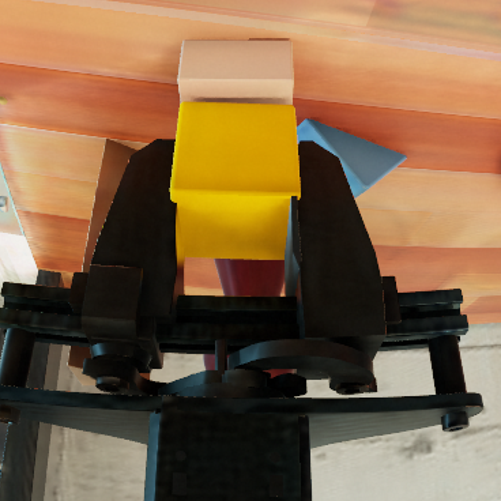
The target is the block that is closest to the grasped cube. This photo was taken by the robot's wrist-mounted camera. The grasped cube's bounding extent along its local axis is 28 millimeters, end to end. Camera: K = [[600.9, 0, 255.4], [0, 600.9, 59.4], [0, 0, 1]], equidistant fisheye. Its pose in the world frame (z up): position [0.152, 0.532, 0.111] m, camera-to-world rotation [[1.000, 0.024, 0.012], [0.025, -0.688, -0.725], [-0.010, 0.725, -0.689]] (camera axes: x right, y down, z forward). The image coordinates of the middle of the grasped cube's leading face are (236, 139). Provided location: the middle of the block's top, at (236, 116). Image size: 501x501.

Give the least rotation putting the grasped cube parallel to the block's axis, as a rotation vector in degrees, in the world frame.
[5, -1, 0]
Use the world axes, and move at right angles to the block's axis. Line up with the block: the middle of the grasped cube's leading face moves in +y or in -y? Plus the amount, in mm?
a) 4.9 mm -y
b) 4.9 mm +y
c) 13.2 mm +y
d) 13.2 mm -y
b
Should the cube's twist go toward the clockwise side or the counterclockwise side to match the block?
counterclockwise
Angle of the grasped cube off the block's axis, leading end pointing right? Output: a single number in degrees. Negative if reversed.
0
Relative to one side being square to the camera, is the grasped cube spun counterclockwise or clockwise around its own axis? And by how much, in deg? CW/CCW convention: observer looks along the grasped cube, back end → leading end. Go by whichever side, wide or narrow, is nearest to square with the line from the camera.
0°
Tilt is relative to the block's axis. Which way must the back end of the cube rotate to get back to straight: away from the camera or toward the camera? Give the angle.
Away from the camera, 6°
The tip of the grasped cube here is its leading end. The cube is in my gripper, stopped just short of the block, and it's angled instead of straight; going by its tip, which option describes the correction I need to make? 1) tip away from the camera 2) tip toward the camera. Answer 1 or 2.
2
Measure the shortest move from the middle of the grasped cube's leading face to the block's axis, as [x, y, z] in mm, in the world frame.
[0.0, 4.9, 0.0]
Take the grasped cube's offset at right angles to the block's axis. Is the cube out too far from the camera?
Yes
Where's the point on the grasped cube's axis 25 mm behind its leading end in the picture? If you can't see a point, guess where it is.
(234, 218)
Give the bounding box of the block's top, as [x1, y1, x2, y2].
[176, 79, 294, 148]
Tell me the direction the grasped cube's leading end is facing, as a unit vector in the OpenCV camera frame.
[0.00, -0.66, 0.75]
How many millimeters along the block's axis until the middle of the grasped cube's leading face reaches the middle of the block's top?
3.6 mm
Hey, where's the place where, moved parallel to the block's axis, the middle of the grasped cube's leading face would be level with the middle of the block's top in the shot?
(236, 128)
